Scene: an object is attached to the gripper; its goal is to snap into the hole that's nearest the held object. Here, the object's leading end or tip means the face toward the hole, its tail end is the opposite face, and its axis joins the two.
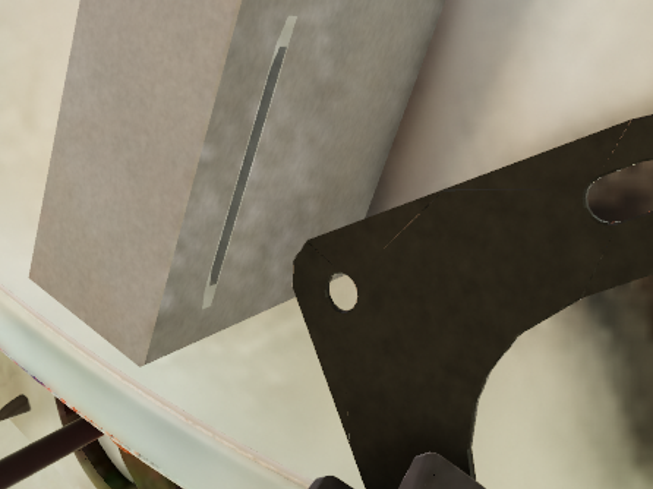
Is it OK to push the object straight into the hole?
No. Tilt the object's tail end 6.3 degrees away from the camera, pivoting on its leading end. Move the object 8.2 mm up in the image and 9.0 mm toward the camera. Then push it straight in.

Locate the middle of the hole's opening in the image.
(244, 173)

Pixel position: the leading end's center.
(293, 259)

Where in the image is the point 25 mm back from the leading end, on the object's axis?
(405, 334)

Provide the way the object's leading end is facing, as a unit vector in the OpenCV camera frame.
[-0.71, -0.44, 0.54]

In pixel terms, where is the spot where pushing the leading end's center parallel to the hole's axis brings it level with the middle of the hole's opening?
(242, 226)

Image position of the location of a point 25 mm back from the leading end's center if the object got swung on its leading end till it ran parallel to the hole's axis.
(412, 334)
